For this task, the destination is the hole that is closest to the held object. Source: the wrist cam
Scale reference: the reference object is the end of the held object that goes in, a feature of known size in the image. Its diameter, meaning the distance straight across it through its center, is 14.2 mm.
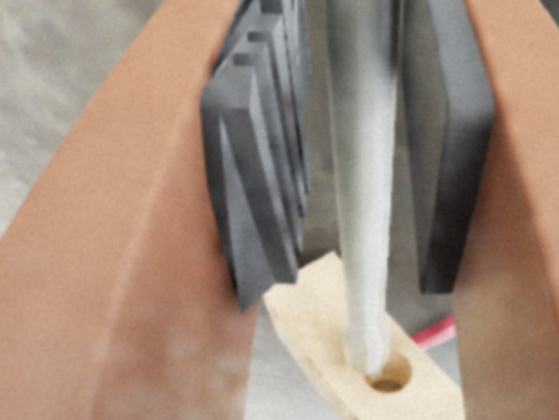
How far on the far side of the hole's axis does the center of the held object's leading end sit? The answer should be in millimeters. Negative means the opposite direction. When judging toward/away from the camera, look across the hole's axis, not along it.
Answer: 4.5

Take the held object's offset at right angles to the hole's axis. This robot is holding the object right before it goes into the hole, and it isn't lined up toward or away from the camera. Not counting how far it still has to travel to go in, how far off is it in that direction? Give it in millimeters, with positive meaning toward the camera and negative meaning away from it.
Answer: -4.5 mm

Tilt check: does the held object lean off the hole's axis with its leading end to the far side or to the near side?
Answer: far side

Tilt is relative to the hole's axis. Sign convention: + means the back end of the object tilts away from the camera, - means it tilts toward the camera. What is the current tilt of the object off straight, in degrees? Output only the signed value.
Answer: -2
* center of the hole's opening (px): (387, 371)
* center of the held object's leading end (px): (366, 355)
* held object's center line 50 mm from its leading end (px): (365, 298)
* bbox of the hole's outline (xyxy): [363, 350, 412, 392]
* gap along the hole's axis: 4.7 mm
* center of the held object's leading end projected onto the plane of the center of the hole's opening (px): (366, 359)
